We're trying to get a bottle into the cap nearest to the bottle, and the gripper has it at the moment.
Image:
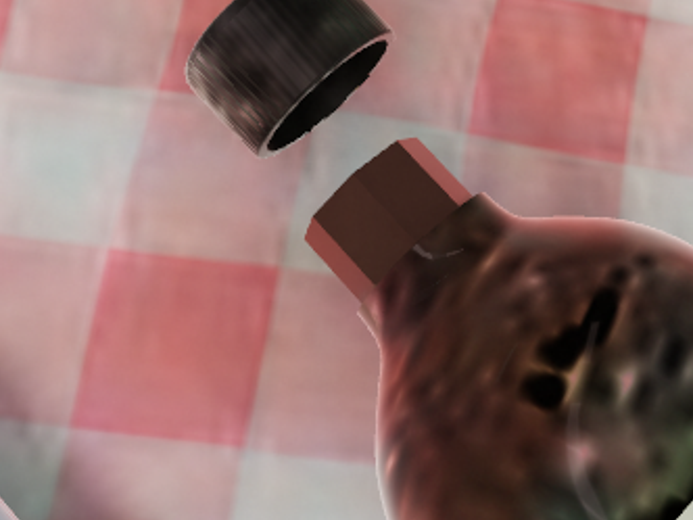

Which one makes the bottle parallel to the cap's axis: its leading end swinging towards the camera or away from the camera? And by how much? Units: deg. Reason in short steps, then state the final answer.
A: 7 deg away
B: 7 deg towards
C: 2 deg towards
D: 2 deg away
If it were straight, the bottle would be seen about 85° from end-on
It's seen about 78° from end-on
Its rear end leans 85 - 78 = 7° towards the camera, so its leading end points away from the camera
Final answer: B

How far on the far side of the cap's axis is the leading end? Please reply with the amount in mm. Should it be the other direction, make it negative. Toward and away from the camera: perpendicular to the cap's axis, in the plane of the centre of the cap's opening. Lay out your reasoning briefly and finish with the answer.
Leading end at (361, 186), cap at (328, 95)
Gap along the axis ≈ 13.4 mm
Pushed straight in, it lands at (302, 126)
Its miss has a component of 4.7 px away from the camera
Scale that way ≈ 1.17 px/mm
Offset = 4.7 / 1.17 = 4.0 mm
Final answer: +4.0

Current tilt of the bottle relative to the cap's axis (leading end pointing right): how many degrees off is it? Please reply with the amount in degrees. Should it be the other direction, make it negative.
0

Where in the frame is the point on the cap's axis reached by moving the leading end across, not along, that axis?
(388, 157)

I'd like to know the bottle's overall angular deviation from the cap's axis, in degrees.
6
